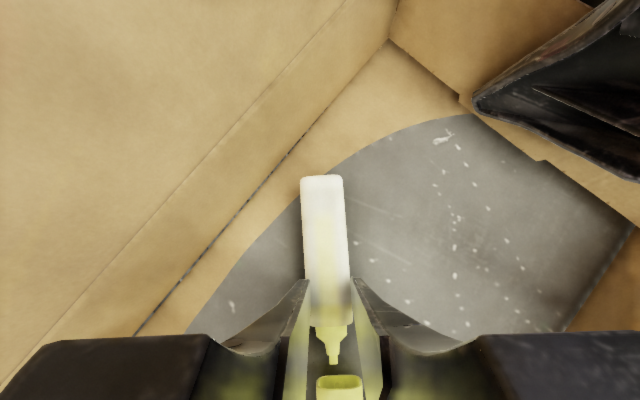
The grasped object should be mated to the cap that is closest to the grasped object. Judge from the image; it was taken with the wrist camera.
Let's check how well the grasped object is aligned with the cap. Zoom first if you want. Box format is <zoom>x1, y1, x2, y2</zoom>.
<zoom>290, 290, 400, 400</zoom>
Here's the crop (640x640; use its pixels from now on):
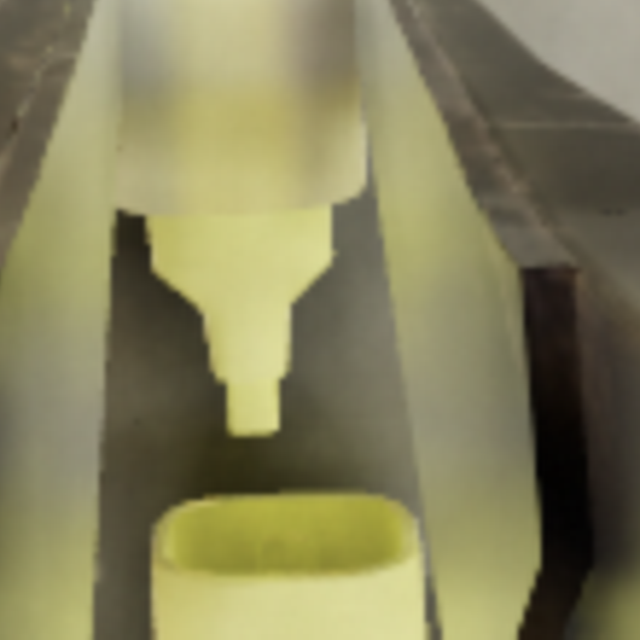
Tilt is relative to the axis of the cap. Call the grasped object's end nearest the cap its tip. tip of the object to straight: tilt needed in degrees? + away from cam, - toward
-9°
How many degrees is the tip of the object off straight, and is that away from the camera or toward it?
9°, away from the camera
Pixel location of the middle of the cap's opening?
(284, 534)
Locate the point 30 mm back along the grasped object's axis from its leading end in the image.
(231, 99)
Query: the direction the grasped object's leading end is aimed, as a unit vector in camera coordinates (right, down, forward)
[0.07, 1.00, -0.01]
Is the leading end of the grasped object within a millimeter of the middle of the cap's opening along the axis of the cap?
No
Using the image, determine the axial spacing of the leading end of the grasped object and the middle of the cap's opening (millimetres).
7.9 mm
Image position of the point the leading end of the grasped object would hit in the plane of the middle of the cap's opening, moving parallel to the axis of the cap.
(260, 523)
